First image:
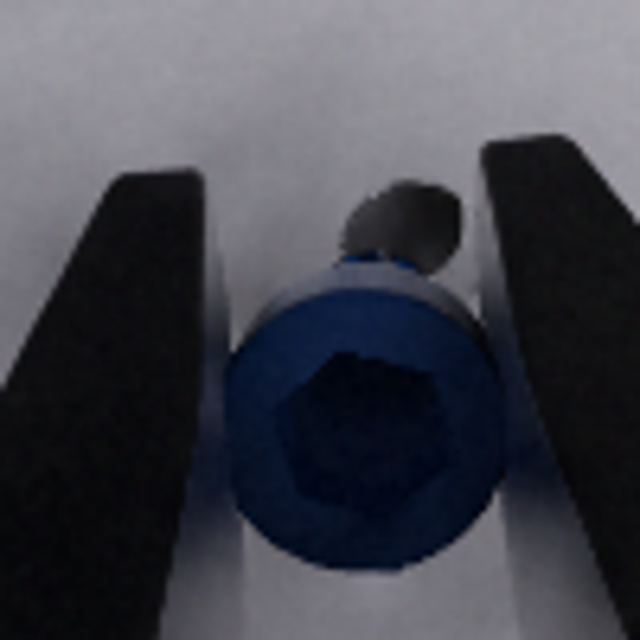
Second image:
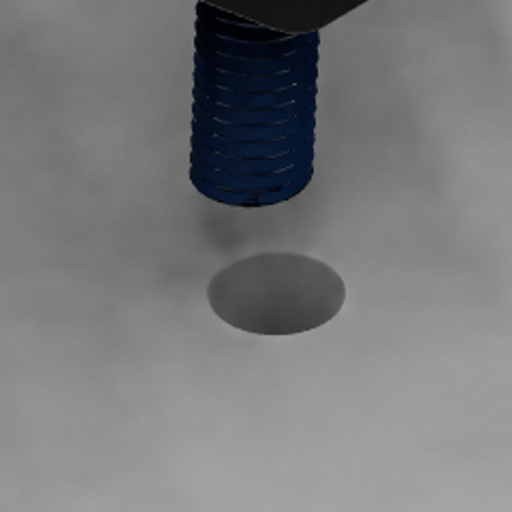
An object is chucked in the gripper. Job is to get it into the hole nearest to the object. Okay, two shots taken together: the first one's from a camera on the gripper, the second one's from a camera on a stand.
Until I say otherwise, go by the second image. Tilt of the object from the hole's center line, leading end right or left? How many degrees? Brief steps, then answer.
Leading end at [251, 175]
10 mm back along its center line: [256, 47]
If it were straight, that would be at [249, 52]
The difference has a component of 6.9 px right
At about 15.4 px/mm, that's 6.9 / 15.4 = 0.4 mm
Its rear end leans asin(0.4 / 10) = 2° that way, so its leading end points left
Final answer: 2° left

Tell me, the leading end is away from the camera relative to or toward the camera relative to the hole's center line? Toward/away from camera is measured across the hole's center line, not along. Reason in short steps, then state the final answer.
Leading end at [251, 175], hole at [276, 291]
Gap along the axis ≈ 7.0 mm
Pushed straight in, it lands at [252, 260]
Its miss has a component of 31.6 px away from the camera
Scale that way ≈ 9.17 px/mm
Offset = 31.6 / 9.17 = 3.4 mm
Final answer: Away

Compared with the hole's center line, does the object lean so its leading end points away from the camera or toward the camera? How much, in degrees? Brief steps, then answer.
If it were straight, the object would be seen about 53° from end-on
It's seen about 56° from end-on
Its rear end leans 56 - 53 = 3° away from the camera, so its leading end points toward the camera
Final answer: 3° toward
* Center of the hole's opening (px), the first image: [413, 253]
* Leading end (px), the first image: [374, 319]
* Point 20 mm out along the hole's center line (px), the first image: [438, 319]
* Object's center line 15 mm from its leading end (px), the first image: [368, 372]
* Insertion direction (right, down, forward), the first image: [0.02, -0.06, 1.00]
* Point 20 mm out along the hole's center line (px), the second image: [274, 44]
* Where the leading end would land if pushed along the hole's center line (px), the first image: [369, 296]

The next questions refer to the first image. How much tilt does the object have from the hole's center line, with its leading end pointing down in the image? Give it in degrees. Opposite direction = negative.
1
